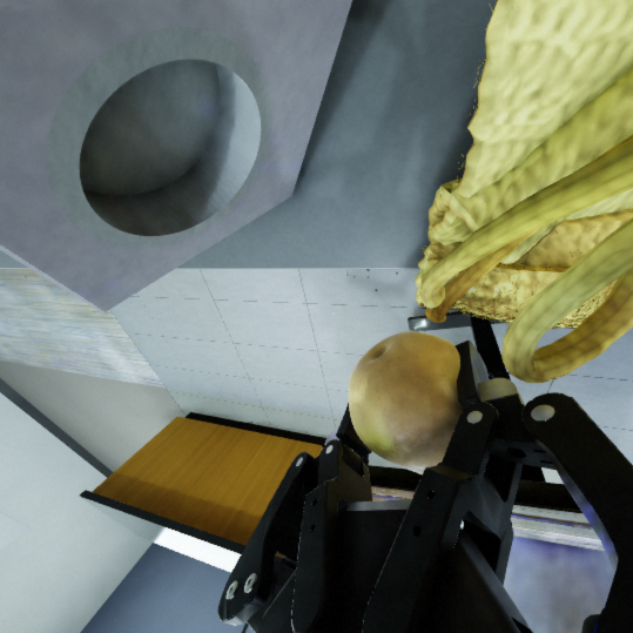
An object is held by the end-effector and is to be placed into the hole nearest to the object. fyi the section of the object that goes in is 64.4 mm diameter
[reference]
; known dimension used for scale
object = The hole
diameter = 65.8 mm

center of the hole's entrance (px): (191, 167)
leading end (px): (376, 351)
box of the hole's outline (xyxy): [80, 59, 260, 236]
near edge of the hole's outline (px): (112, 90)
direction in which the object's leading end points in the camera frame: [-0.60, -0.76, -0.26]
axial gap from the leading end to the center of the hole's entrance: 9.94 cm
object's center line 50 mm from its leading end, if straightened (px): (438, 413)
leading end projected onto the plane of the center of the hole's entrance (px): (204, 177)
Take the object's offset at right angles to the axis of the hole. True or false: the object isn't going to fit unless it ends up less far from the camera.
True
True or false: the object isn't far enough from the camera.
False
